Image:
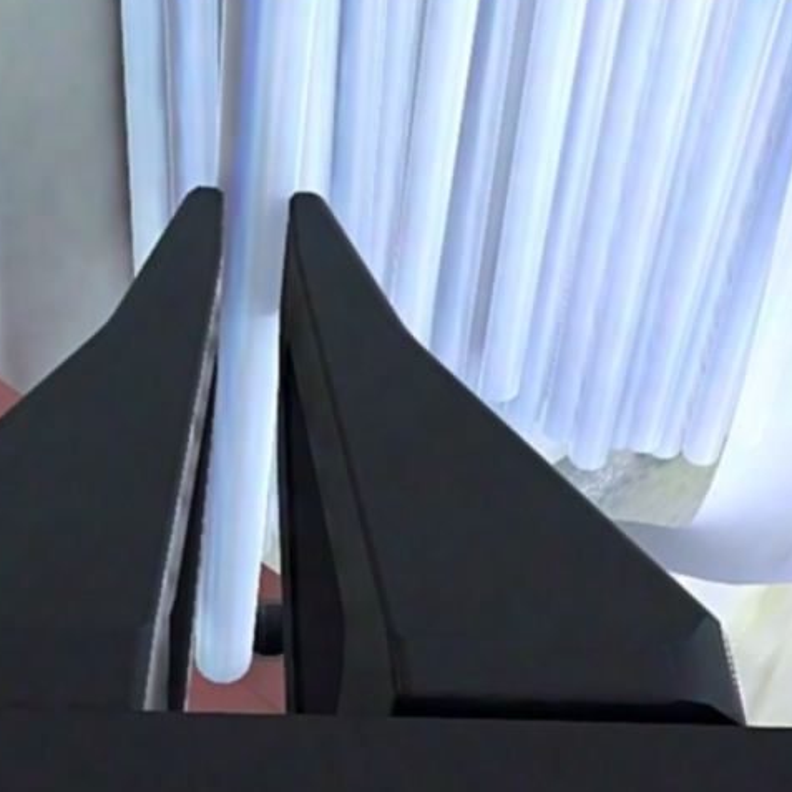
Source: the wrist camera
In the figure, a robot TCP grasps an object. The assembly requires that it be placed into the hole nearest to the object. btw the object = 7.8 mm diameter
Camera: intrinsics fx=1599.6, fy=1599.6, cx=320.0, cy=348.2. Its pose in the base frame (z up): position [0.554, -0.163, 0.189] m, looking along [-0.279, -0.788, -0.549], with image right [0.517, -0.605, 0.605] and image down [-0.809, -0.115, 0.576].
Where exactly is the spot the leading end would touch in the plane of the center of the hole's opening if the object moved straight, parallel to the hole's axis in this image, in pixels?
[223, 672]
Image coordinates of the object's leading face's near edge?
[223, 684]
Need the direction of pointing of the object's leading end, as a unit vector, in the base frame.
[-0.77, -0.63, -0.10]
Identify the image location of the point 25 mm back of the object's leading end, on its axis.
[229, 563]
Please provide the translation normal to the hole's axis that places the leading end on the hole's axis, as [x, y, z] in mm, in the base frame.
[6.1, -7.4, -1.9]
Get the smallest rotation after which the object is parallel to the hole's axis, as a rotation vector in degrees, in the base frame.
[-4, 5, 0]
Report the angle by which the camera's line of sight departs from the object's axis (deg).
28.7°
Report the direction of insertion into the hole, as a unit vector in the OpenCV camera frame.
[-0.01, 0.70, 0.72]
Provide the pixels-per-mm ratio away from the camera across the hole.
5.8
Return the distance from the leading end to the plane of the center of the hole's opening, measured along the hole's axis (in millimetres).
3 mm
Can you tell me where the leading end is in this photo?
[223, 659]
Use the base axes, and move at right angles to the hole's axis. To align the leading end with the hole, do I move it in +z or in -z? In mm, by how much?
-z, 2 mm
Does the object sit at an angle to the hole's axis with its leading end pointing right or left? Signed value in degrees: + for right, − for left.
-3.6
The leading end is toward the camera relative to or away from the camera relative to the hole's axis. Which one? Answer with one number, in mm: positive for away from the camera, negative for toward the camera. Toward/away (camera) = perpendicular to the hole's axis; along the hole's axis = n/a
-7
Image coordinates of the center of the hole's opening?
[270, 629]
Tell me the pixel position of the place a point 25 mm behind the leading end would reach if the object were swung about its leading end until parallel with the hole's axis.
[217, 550]
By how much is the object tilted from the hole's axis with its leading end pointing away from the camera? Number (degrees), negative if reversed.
+4.7
